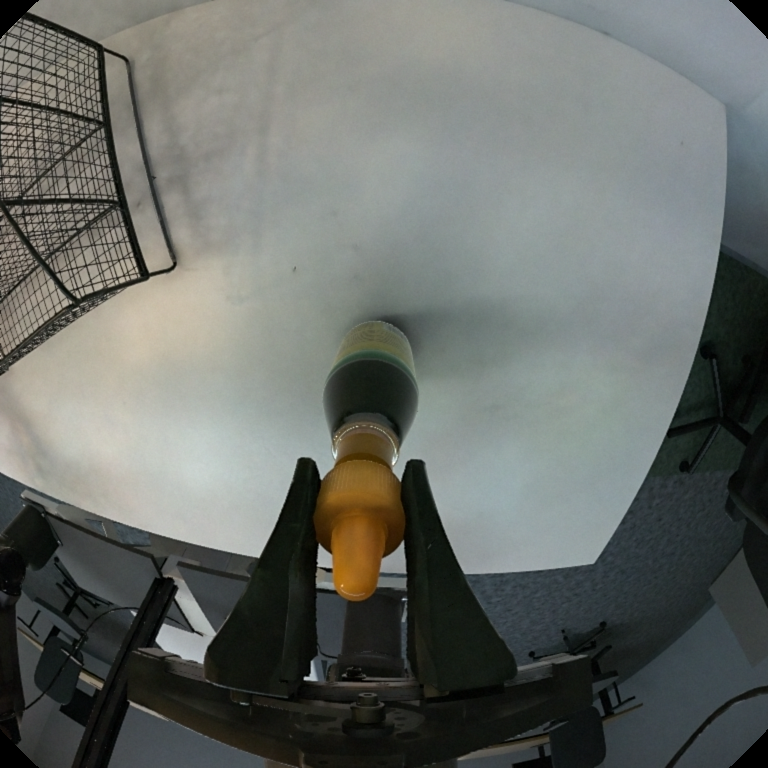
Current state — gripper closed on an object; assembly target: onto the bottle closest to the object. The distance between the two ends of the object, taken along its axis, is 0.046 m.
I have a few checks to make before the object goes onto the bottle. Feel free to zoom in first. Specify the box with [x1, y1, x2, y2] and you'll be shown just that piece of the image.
[220, 400, 530, 710]
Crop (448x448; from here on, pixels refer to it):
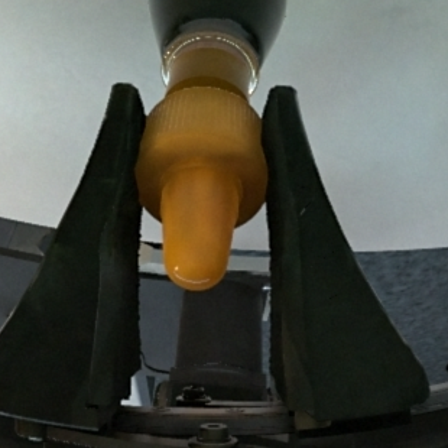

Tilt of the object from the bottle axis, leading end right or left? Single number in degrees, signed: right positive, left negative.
-1

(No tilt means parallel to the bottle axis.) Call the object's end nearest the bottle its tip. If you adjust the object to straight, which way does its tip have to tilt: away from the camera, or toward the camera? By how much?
Toward the camera, 10 degrees

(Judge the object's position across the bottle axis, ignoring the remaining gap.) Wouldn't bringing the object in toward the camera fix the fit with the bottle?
No

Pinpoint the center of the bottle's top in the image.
(206, 111)

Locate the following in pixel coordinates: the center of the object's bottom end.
(204, 140)

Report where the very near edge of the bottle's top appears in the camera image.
(209, 76)

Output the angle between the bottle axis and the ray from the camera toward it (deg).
40 deg

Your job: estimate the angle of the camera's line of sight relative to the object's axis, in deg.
33 deg

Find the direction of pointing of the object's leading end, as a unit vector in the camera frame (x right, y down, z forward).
[-0.02, -0.26, 0.97]

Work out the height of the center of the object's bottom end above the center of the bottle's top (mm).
18.7 mm

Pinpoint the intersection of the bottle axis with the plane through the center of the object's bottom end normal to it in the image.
(201, 157)

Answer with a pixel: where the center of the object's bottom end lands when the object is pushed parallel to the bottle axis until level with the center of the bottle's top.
(208, 95)

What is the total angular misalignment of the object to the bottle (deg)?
10 deg
